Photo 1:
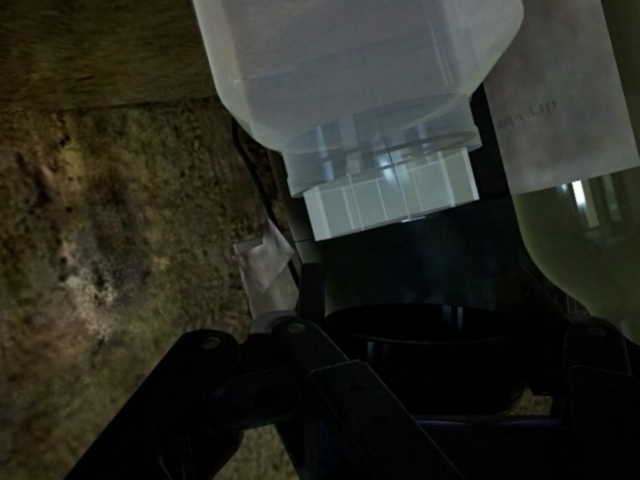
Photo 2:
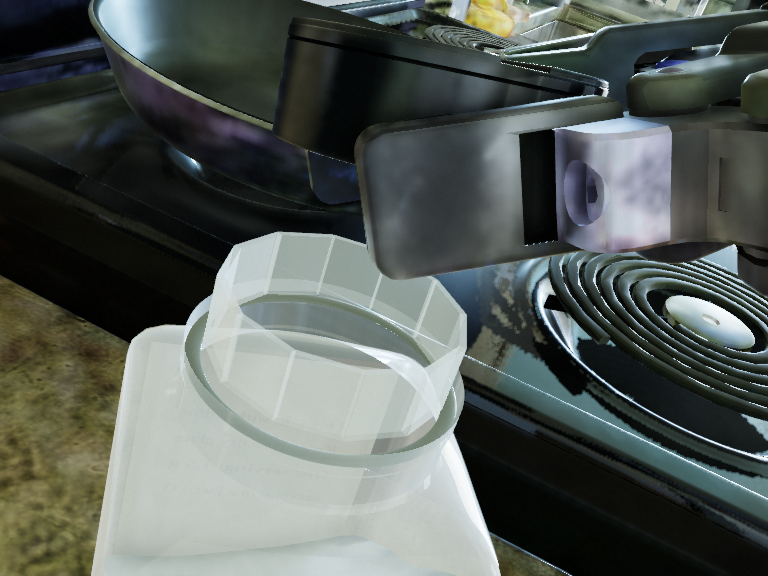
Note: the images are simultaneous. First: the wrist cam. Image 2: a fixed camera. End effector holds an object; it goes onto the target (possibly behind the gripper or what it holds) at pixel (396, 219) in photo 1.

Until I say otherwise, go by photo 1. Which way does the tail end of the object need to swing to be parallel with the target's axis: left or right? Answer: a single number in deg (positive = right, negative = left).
14
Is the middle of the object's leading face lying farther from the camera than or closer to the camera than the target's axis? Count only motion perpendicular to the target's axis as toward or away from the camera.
closer
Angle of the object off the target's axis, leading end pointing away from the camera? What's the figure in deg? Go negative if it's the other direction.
0
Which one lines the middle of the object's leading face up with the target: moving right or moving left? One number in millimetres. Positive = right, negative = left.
0.6
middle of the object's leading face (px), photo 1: (420, 319)
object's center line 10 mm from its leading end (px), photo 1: (420, 354)
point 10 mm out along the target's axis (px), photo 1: (405, 252)
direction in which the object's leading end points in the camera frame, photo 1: [-0.01, -1.00, -0.06]
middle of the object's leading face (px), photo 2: (426, 161)
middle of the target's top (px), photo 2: (347, 295)
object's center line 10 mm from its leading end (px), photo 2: (438, 105)
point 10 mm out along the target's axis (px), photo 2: (361, 250)
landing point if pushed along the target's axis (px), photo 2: (381, 296)
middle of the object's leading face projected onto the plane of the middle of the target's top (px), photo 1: (394, 220)
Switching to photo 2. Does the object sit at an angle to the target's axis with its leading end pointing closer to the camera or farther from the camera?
closer
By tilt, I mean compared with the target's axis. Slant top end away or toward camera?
toward
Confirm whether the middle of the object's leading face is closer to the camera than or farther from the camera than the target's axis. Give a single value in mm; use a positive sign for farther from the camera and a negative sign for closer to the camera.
3.6
